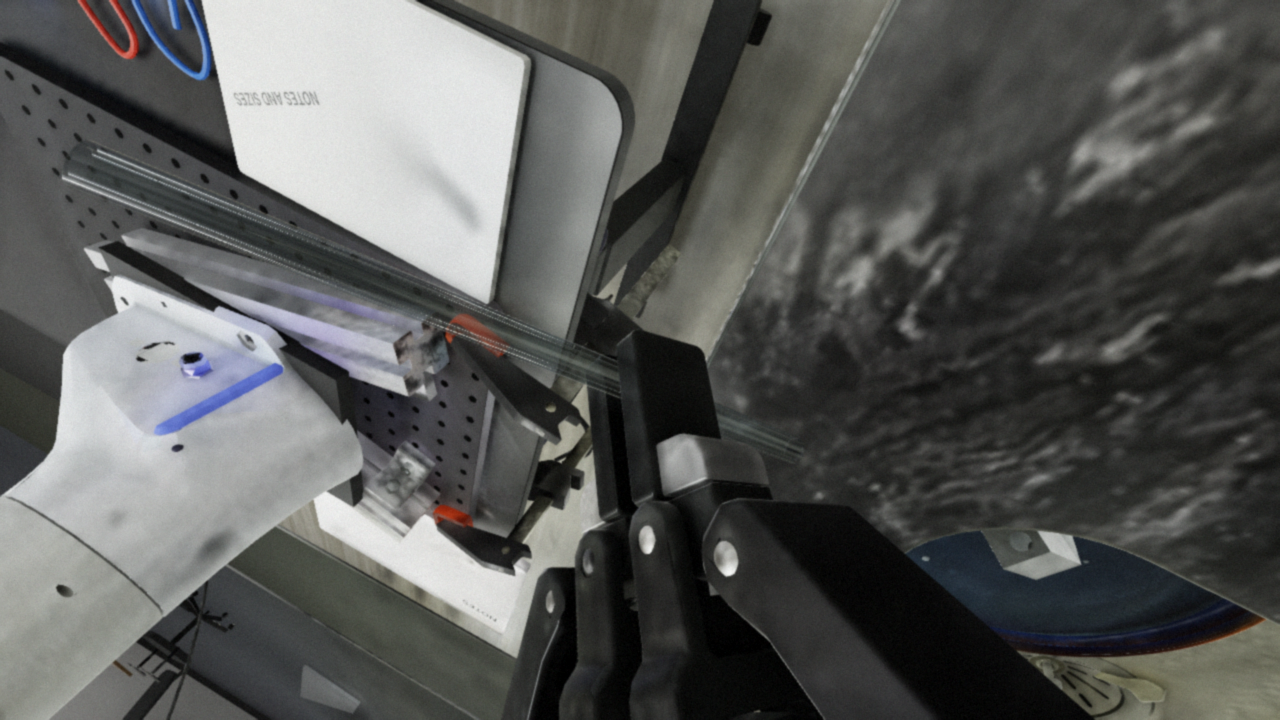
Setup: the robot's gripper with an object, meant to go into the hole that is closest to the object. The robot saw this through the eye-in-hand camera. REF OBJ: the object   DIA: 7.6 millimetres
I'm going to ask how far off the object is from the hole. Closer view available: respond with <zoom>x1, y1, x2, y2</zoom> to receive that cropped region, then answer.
<zoom>650, 220, 1130, 700</zoom>
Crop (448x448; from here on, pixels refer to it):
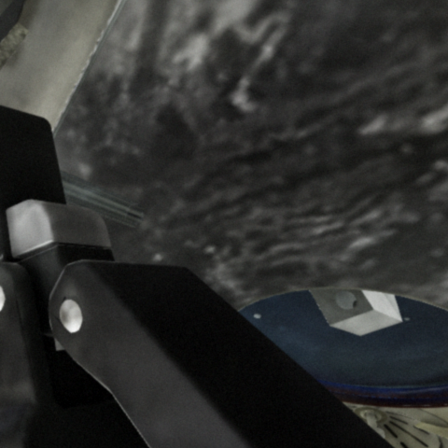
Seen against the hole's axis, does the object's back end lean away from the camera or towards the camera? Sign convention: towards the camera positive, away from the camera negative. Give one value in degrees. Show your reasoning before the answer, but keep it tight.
Leading end at [134, 214]
20 mm back along its center line: [84, 194]
If it were straight, that would be at [90, 196]
The difference has a component of 6.2 px away from the camera
At about 2.7 px/mm, that's 6.2 / 2.7 = 2.3 mm
Its back end leans asin(2.3 / 20) = 7° that way, so its leading end points towards the camera
Answer: -7
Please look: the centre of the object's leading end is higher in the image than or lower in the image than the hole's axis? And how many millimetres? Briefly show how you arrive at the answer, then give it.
Leading end at [134, 214], hole at [345, 300]
Gap along the axis ≈ 166.0 mm
Pushed straight in, it lands at [344, 301]
Its miss has a component of 1.7 px down in the image
Scale that way ≈ 2.09 px/mm
Offset = 1.7 / 2.09 = 0.8 mm
Answer: Lower, 0.8 mm
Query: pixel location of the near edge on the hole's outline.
[356, 304]
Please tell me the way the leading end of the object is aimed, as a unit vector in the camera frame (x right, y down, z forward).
[0.82, 0.35, 0.44]
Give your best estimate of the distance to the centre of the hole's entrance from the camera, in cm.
29.9 cm
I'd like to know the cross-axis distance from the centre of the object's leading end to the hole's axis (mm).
0.8 mm
